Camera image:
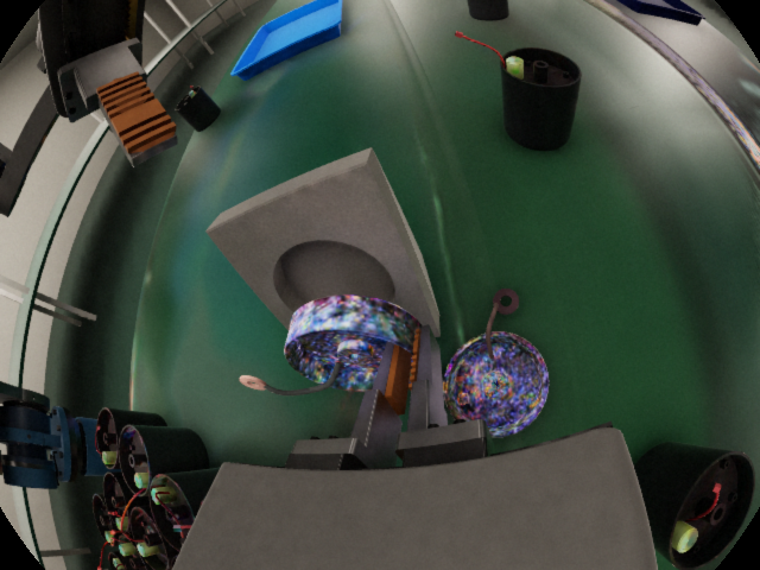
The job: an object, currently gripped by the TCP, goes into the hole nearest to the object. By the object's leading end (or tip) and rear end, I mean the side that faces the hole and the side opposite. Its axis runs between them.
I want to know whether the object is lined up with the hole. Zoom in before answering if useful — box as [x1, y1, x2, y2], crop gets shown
[220, 130, 510, 420]
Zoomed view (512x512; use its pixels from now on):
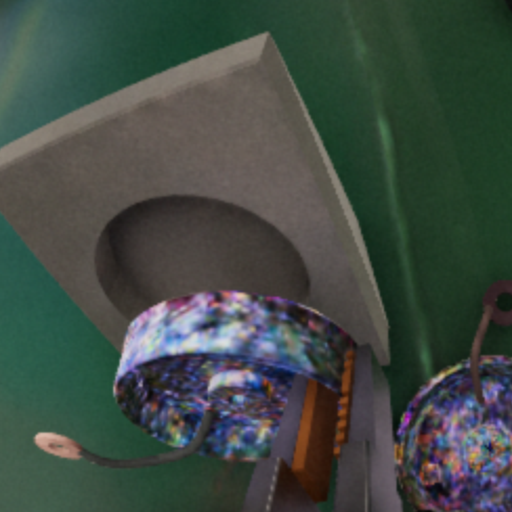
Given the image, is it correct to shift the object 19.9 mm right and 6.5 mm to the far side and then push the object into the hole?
Not yet. That move goes the wrong way. Tilt the object's rear end 2° left and 4° to the near side, pivoting on its leading end. Shift the object 19.9 mm left and 6.5 mm to the far side. Then slide it straight in.
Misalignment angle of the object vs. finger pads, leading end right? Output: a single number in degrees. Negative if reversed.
3
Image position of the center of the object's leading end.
(243, 361)
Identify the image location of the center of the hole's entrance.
(199, 284)
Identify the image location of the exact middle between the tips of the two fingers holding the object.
(343, 374)
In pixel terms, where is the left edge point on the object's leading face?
(128, 339)
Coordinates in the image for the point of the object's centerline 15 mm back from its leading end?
(238, 403)
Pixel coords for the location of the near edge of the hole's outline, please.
(214, 198)
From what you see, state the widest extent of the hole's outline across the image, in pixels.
219
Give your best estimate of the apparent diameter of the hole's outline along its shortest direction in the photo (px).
151
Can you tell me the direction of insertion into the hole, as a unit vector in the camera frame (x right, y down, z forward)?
[0.08, -0.70, 0.71]
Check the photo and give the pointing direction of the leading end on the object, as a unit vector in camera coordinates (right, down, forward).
[0.06, -0.75, 0.66]
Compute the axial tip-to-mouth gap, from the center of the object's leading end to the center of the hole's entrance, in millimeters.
33.8
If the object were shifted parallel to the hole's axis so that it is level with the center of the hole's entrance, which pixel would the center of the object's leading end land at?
(256, 284)
